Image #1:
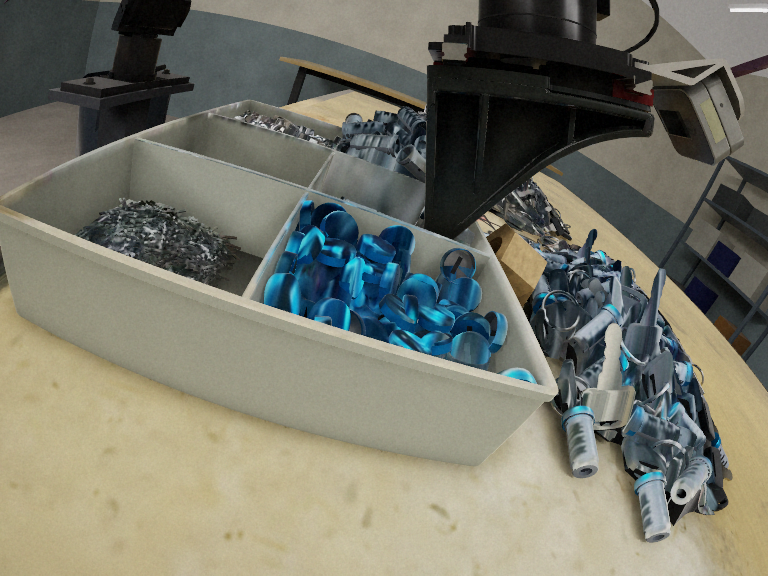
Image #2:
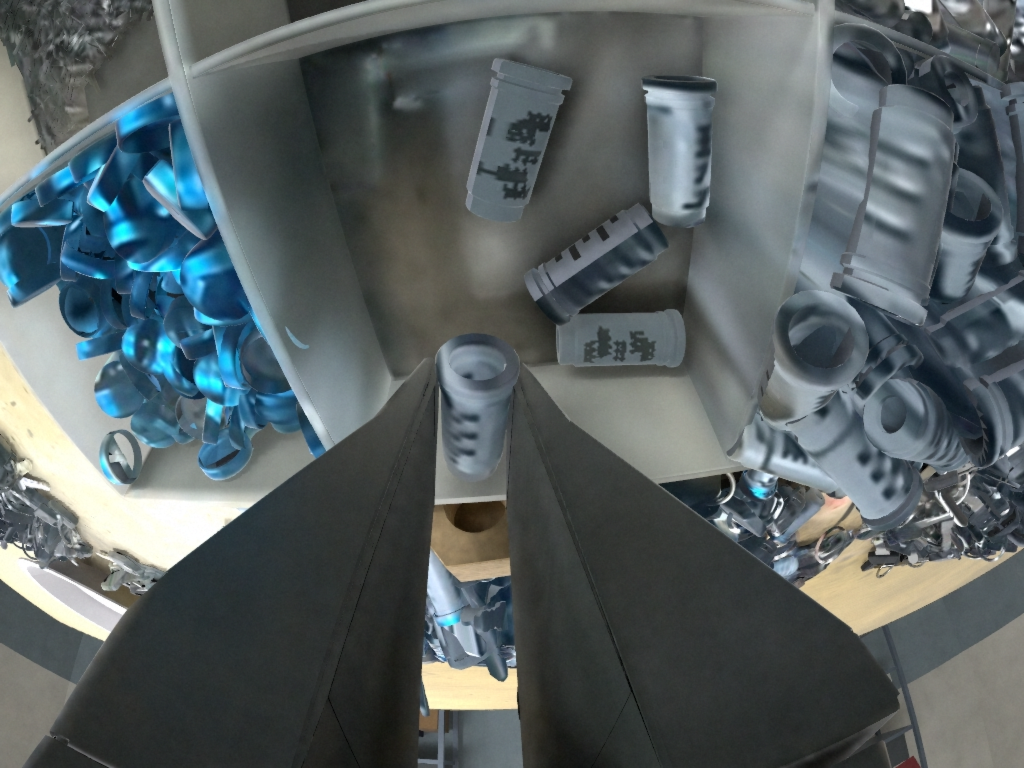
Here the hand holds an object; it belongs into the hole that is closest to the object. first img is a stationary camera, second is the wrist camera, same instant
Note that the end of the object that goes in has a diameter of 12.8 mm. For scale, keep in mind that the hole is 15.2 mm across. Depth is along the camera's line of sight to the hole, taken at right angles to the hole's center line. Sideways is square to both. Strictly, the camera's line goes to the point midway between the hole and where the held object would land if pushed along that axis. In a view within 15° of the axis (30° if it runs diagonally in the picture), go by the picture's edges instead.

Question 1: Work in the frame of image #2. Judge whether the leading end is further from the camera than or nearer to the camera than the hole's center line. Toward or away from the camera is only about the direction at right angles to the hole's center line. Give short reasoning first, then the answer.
Image #2: leading end at (472, 460), hole at (474, 501)
Image #1: leading end at (469, 242), hole at (492, 248)
Let g be the gap along the axis, d the offset away from image #2's camera, and s the offset to the right in image #2
s ≈ 2.2 mm
In image #2 it looks 8.7 mm out along the axis: 0.31 g + 0.95 d - 0.03 s = 8.7
In image #1 it looks 11.0 mm out along the axis: 0.91 g - 0.03 d + 0.42 s = 11.0
Solving: g = 11.3 mm, d = 5.6 mm
=> Further
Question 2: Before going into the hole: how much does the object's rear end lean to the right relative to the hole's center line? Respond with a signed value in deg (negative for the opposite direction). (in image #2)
11
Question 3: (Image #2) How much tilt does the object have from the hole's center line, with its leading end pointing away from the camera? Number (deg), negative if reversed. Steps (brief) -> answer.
Leading end at (472, 460)
30 mm back along its center line: (477, 359)
If it were straight, that would be at (452, 389)
The difference has a component of 24.6 px further from the camera
At about 5.03 px/mm, that's 24.6 / 5.03 = 4.9 mm
Its rear end leans asin(4.9 / 30) = 9° that way, so its leading end points nearer to the camera
=> -9
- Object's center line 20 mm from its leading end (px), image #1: (436, 224)
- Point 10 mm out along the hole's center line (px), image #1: (478, 237)
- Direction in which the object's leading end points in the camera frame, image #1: [0.89, 0.46, 0.05]
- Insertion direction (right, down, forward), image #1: [0.80, 0.54, 0.27]
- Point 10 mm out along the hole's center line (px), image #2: (469, 487)
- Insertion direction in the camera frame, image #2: [0.03, 0.53, 0.85]
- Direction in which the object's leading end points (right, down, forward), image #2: [-0.10, 0.70, 0.71]
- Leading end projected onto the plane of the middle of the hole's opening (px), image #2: (477, 478)
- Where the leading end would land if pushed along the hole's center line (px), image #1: (484, 255)
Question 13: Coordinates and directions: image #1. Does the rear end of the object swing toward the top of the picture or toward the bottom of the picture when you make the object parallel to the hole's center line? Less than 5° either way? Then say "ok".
Up
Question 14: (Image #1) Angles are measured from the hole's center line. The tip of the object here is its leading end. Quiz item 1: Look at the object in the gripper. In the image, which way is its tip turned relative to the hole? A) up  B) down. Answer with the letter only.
A
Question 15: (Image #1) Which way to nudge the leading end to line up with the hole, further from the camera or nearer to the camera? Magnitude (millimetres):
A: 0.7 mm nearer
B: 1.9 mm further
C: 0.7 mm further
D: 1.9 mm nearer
D
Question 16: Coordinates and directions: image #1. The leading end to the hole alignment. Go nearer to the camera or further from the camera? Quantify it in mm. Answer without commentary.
1.9 mm nearer
